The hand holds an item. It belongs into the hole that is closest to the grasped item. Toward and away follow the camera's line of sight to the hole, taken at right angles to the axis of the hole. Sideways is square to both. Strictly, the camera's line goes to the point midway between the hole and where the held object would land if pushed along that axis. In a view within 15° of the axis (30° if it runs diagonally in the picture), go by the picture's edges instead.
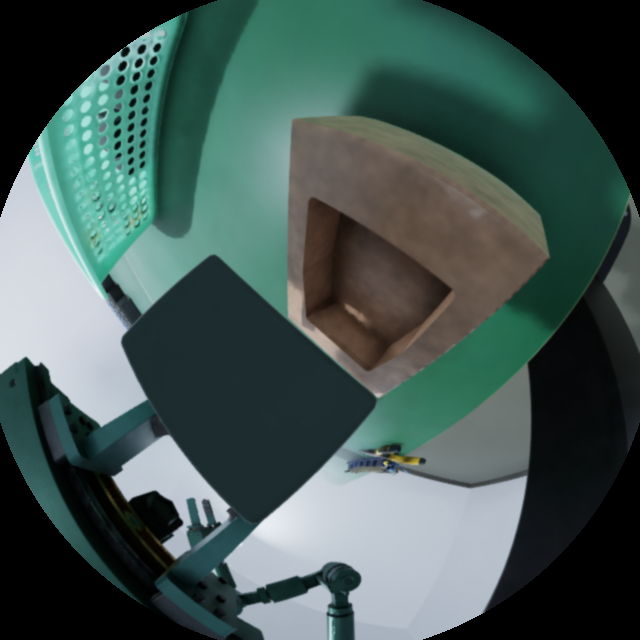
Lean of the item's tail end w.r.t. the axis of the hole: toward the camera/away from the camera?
away

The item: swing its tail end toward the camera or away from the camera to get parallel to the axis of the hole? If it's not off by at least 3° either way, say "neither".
toward

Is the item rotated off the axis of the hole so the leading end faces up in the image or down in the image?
up

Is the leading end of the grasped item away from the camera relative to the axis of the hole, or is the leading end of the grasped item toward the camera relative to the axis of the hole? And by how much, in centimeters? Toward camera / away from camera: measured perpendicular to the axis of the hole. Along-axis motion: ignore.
toward, 0.07 cm

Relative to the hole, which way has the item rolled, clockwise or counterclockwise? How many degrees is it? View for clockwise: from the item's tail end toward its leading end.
0°

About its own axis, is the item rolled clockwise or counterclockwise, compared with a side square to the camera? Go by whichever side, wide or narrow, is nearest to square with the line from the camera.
counterclockwise

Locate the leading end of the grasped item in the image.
(294, 358)

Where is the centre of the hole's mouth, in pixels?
(351, 306)

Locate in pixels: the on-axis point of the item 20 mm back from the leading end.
(246, 405)

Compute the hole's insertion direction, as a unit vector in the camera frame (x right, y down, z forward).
[0.68, -0.59, 0.44]

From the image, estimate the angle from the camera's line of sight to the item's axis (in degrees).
82°

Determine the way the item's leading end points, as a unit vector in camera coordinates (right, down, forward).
[0.68, -0.66, 0.33]

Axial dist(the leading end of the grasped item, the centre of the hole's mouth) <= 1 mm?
no

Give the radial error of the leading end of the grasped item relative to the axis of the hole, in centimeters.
0.07 cm
